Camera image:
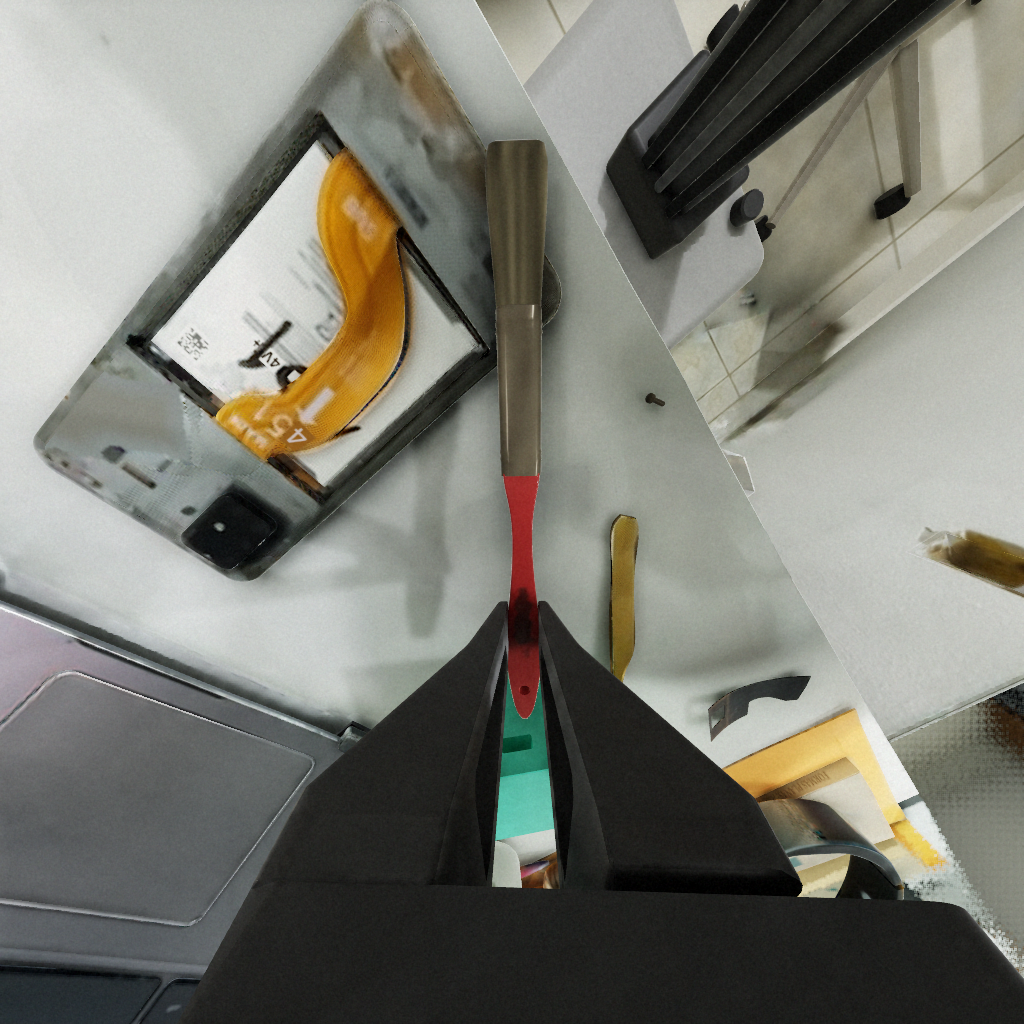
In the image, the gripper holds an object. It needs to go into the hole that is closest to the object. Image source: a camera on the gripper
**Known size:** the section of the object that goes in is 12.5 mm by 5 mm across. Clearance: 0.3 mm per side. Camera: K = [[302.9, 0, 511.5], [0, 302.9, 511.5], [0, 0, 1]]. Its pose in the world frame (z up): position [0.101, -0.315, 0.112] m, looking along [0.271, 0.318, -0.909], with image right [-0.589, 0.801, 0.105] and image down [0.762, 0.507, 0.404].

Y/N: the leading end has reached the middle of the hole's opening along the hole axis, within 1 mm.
no
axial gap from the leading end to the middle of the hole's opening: 17 mm
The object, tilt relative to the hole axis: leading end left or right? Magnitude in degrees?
0°
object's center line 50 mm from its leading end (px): x=522, y=604
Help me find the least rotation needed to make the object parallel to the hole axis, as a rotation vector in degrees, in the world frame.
[-5, 6, 1]
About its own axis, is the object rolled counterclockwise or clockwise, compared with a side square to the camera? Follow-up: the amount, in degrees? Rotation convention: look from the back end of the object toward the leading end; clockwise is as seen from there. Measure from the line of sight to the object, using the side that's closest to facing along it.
counterclockwise, 1°
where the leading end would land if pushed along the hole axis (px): x=525, y=739
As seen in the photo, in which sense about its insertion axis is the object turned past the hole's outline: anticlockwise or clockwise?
clockwise
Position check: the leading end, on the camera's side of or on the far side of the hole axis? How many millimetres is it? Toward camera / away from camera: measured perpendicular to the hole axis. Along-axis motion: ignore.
far side, 2 mm
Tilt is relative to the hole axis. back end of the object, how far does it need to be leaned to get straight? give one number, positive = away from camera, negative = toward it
-8°
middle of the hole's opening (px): x=516, y=743
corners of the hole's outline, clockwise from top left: x=500, y=738, x=531, y=733, x=533, y=748, x=501, y=753
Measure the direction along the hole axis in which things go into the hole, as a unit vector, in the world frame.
[0.79, 0.62, 0.00]
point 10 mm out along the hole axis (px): x=516, y=728
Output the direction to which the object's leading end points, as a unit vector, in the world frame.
[0.79, 0.60, 0.14]
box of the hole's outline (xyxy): [500, 733, 533, 753]
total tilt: 8°
